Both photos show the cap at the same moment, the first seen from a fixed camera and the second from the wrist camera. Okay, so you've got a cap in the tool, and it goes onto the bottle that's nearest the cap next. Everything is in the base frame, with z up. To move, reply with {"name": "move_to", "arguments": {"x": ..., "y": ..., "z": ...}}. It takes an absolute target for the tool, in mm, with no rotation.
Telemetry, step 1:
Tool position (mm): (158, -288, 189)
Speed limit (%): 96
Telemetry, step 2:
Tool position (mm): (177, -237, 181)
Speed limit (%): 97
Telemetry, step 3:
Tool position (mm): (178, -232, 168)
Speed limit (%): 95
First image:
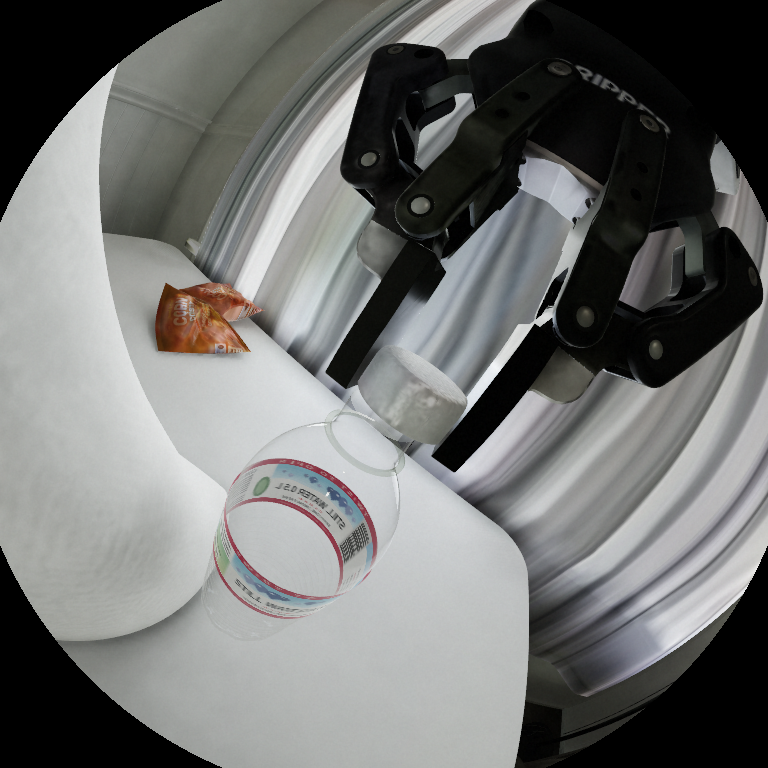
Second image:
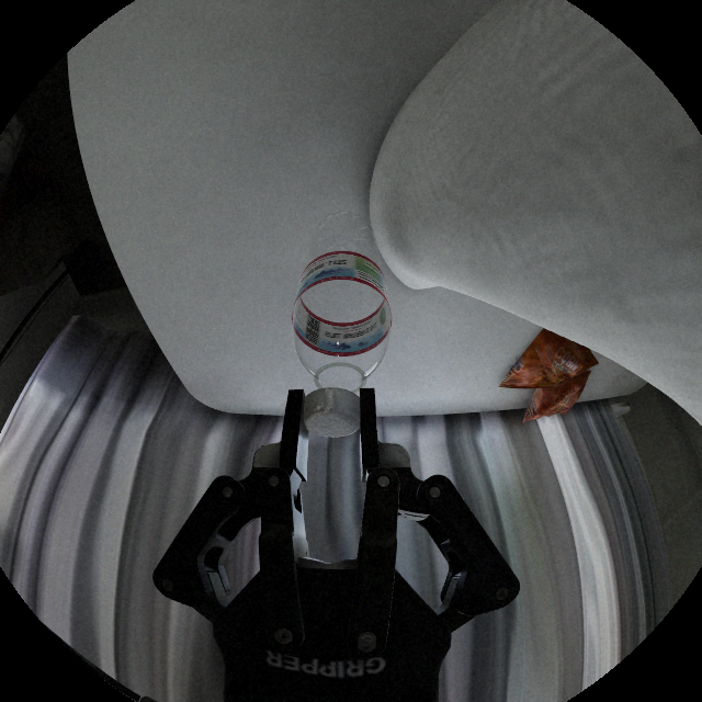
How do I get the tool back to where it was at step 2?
{"name": "move_to", "arguments": {"x": 177, "y": -237, "z": 181}}
